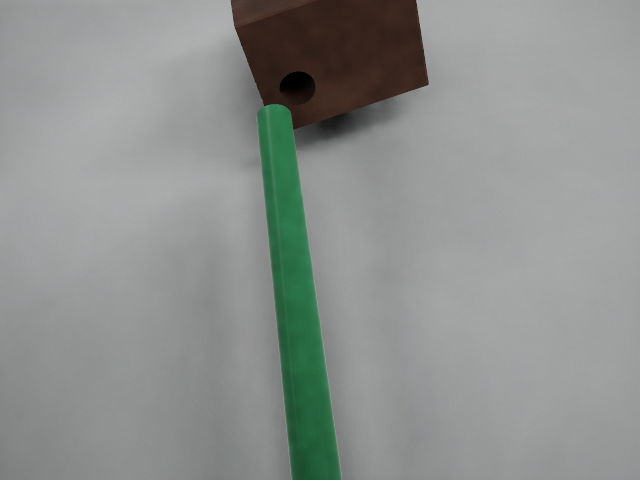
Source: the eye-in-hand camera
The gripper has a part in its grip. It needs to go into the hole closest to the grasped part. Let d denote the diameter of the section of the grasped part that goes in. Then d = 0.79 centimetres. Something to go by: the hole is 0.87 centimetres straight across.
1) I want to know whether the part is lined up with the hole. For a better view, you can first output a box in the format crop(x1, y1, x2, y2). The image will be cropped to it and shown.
crop(180, 40, 340, 200)
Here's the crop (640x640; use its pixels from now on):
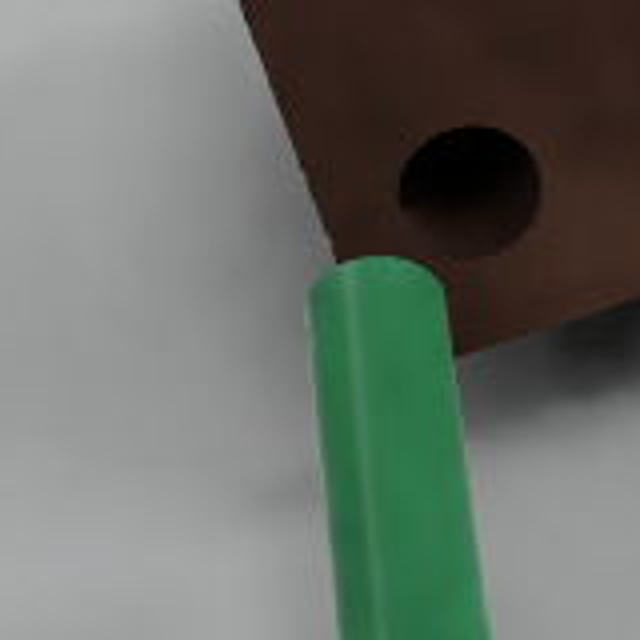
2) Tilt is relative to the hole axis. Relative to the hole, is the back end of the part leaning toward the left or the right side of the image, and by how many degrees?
Toward the left side, 5 degrees
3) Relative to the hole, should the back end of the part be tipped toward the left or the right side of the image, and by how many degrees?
Toward the right side, 5 degrees
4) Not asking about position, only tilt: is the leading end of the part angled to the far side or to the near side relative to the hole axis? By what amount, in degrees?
18 degrees to the near side
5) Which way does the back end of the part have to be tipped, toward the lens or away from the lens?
Toward the lens
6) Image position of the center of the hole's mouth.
(470, 194)
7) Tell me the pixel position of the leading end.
(375, 307)
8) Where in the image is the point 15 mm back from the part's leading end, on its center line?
(401, 518)
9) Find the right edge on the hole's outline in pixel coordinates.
(540, 175)
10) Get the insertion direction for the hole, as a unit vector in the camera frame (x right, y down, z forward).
[-0.16, -0.64, 0.75]
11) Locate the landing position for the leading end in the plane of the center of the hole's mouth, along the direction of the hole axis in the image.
(354, 209)
